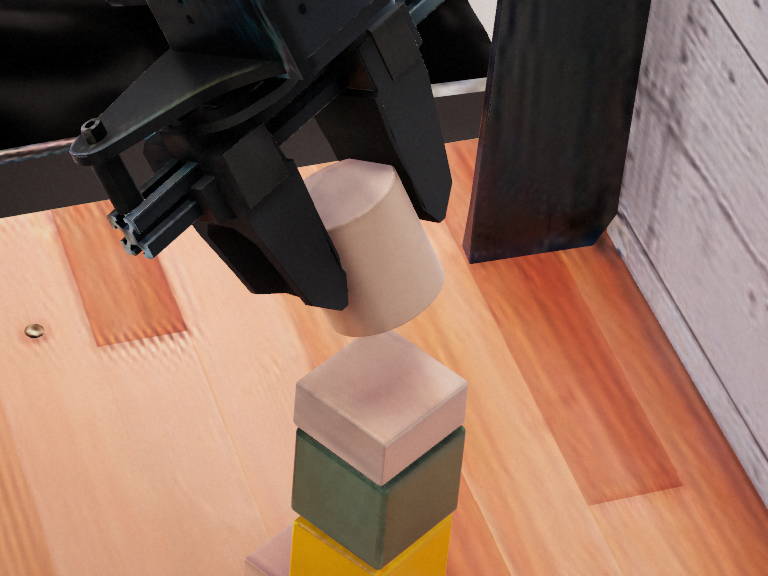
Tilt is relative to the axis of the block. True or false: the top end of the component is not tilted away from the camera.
False

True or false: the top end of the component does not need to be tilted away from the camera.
True

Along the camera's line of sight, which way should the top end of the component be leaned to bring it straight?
Toward the camera

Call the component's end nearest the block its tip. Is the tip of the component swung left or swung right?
It's swung right.

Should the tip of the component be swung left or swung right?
It should be swung left.

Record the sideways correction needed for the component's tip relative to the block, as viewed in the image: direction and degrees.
Left, 27°
